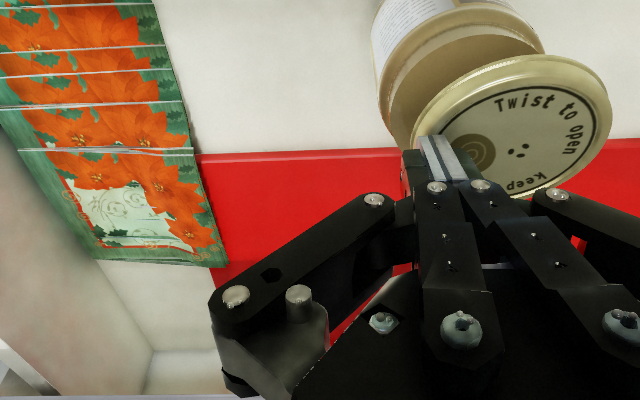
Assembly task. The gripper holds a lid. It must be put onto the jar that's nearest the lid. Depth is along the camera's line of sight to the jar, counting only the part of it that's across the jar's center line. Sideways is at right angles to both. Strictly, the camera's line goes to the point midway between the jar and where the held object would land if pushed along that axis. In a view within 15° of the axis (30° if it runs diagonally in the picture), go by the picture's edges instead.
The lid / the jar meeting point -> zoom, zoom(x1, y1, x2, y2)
zoom(260, 0, 640, 380)
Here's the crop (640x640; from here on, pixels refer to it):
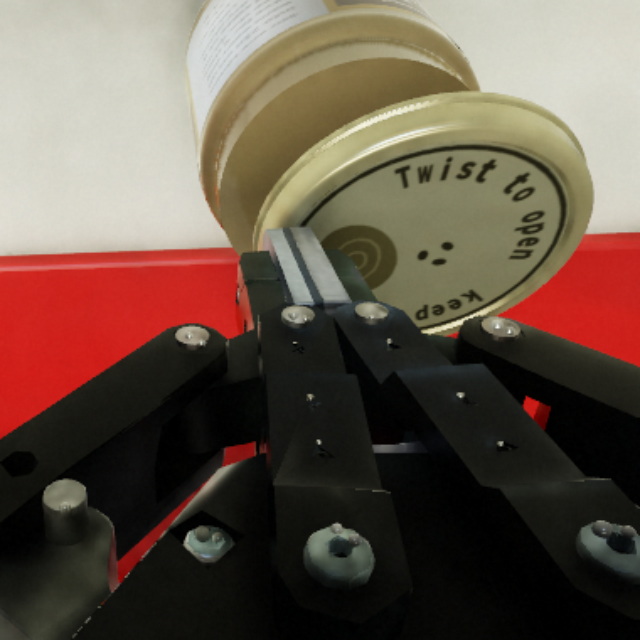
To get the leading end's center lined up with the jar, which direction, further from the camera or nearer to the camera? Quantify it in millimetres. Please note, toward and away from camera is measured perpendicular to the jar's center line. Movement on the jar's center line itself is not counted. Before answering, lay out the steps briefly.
Leading end at (409,227), jar at (352,188)
Gap along the axis ≈ 15.4 mm
Pushed straight on, it lands at (391,192)
Its miss has a component of 20.3 px further from the camera
Scale that way ≈ 3.23 px/mm
Offset = 20.3 / 3.23 = 6.3 mm
Final answer: nearer, 6.3 mm
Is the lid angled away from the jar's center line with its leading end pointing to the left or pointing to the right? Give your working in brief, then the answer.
Leading end at (409,227)
10 mm back along its center line: (420,257)
If it were straight, that would be at (422,252)
The difference has a component of 3.7 px to the left
At about 4.84 px/mm, that's 3.7 / 4.84 = 0.8 mm
Its back end leans asin(0.8 / 10) = 5° that way, so its leading end points to the right
Final answer: right
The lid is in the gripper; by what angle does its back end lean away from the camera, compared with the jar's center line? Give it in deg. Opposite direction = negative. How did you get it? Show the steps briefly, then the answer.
If it were straight, the lid would be seen about 40° from end-on
It's seen about 48° from end-on
Its back end leans 48 - 40 = 8° further from the camera, so its leading end points nearer to the camera
Final answer: 8
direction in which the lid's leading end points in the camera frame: [0.00, -0.79, 0.62]
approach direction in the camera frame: [0.02, -0.68, 0.74]
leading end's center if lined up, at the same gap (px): (368,223)
